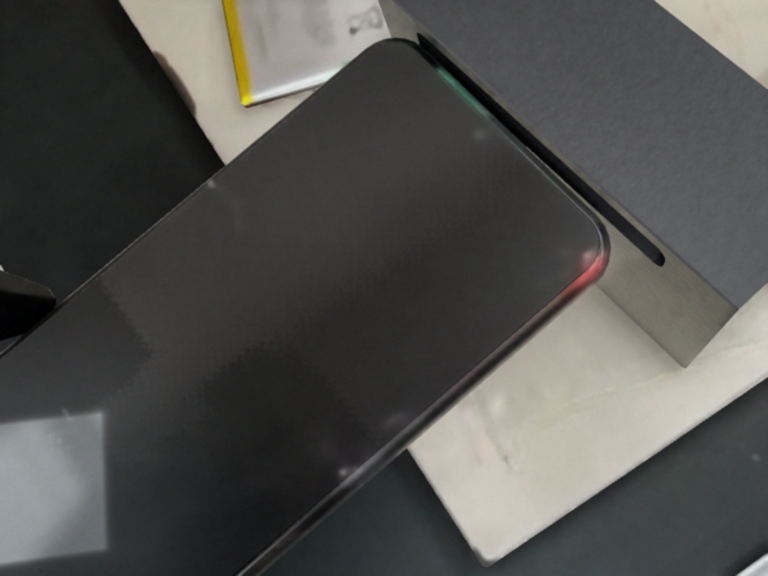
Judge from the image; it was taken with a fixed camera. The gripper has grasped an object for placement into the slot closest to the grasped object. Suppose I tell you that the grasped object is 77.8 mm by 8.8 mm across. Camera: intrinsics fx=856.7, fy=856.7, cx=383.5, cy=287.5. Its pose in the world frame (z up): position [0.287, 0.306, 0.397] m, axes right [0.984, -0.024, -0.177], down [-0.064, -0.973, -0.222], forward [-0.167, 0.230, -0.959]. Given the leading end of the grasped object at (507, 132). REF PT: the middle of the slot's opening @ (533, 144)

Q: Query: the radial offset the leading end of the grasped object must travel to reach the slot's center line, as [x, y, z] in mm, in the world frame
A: [3.3, -3.9, -3.6]
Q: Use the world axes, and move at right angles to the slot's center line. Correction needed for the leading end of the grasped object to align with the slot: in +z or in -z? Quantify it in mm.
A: -z, 3.6 mm
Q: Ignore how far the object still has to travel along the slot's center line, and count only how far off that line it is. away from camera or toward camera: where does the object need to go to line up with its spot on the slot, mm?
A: away from camera, 1.9 mm
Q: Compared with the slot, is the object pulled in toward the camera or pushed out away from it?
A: Pulled in
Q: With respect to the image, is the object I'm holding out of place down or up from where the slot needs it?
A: up
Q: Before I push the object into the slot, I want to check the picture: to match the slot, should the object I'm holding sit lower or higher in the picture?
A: lower
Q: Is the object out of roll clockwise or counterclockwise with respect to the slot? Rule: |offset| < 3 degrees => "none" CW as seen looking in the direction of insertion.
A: none
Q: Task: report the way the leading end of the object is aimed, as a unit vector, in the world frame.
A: [0.78, 0.62, -0.04]
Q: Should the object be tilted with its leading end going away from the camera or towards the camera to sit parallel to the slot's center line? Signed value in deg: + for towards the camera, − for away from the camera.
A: 1
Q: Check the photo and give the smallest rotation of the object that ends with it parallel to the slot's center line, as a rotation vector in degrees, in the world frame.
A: [1, -2, 2]
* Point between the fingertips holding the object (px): (130, 440)
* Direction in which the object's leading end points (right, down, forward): [0.76, -0.65, 0.05]
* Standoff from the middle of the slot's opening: 3.1 mm
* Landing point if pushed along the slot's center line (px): (517, 123)
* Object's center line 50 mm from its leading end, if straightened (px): (345, 282)
